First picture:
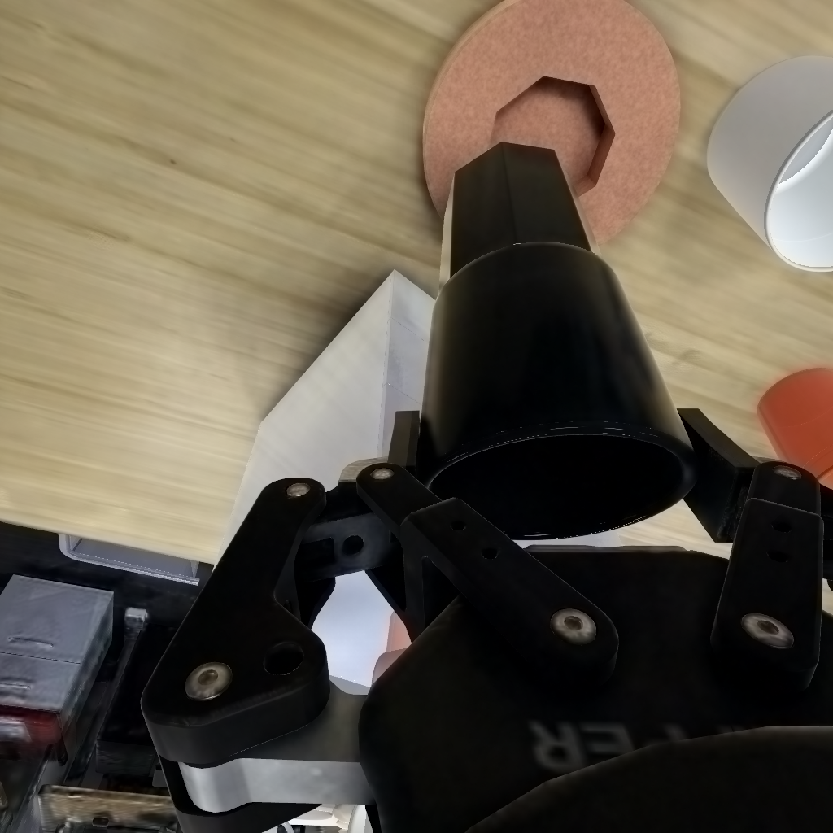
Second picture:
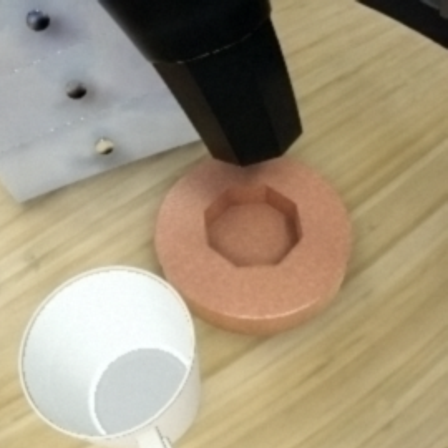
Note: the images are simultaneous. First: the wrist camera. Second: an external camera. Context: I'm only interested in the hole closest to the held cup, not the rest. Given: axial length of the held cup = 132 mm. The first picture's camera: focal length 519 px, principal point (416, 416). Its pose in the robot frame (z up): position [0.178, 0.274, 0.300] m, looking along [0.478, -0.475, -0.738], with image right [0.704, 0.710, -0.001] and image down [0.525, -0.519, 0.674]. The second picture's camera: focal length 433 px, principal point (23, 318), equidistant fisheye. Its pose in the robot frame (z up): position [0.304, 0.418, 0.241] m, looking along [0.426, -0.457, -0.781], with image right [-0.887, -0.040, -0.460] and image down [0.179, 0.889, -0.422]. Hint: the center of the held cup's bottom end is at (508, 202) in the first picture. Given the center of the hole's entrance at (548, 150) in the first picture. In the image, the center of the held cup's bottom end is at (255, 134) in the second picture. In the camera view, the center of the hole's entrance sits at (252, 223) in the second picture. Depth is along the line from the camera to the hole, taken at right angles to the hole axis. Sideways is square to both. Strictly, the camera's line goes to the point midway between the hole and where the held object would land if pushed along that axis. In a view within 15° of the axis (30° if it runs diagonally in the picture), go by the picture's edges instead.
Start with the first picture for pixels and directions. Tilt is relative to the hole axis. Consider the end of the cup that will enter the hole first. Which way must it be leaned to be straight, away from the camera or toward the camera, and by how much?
Away from the camera, 13.4°
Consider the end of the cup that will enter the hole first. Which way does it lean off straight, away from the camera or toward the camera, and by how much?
Toward the camera, 13.4°
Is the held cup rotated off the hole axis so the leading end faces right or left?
Right
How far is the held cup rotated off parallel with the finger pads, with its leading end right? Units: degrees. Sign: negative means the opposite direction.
-1.0
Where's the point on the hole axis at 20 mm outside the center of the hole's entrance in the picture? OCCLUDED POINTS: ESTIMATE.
(556, 164)
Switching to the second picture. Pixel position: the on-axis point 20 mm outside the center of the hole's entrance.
(250, 200)
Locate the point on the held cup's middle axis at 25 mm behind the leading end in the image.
(238, 95)
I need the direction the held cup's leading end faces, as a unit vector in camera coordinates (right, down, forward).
[0.61, 0.54, 0.58]
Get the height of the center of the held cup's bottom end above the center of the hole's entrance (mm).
44.5
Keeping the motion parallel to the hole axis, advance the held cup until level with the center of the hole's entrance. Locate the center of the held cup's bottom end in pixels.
(260, 190)
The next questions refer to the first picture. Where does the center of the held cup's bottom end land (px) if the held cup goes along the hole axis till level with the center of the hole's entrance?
(496, 167)
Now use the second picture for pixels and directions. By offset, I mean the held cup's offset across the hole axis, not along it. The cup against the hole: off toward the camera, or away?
away
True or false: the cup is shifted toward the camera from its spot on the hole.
False
